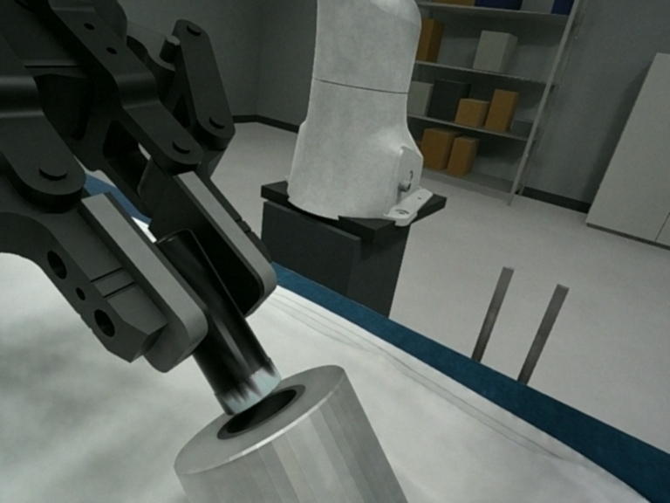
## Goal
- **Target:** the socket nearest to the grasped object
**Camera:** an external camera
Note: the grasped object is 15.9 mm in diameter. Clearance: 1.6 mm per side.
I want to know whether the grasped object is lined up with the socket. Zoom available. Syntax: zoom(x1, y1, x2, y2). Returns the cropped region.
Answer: zoom(70, 170, 400, 500)
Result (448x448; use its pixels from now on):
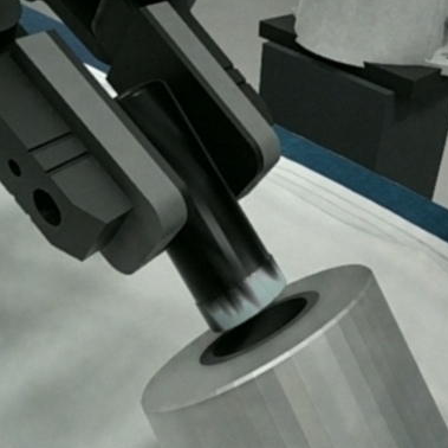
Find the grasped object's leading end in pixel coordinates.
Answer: (250, 305)
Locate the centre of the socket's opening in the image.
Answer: (260, 325)
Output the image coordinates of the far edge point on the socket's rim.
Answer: (255, 315)
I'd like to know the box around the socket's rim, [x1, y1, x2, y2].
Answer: [211, 297, 307, 357]
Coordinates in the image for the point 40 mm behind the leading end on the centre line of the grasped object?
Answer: (138, 118)
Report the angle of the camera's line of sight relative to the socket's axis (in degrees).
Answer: 77°
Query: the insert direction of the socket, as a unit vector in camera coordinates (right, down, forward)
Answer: [0.43, 0.90, -0.01]
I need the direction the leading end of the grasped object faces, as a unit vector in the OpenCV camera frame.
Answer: [0.49, 0.87, 0.06]
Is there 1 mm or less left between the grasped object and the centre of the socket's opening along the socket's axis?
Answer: No
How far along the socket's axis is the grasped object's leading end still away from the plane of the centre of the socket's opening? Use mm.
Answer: 4.1 mm
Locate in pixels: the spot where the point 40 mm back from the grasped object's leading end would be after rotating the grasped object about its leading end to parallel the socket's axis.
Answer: (157, 110)
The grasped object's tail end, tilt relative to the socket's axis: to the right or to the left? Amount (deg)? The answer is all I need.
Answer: Left, 5°
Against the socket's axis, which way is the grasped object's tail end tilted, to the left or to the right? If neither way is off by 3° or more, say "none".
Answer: Left
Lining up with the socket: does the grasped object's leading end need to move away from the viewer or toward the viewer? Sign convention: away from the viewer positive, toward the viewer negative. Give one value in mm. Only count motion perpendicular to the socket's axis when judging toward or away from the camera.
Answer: -0.5
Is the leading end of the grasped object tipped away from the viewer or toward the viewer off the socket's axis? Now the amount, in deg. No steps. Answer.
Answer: Away, 3°
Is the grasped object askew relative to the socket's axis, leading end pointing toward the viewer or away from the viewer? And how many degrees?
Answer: Away, 3°
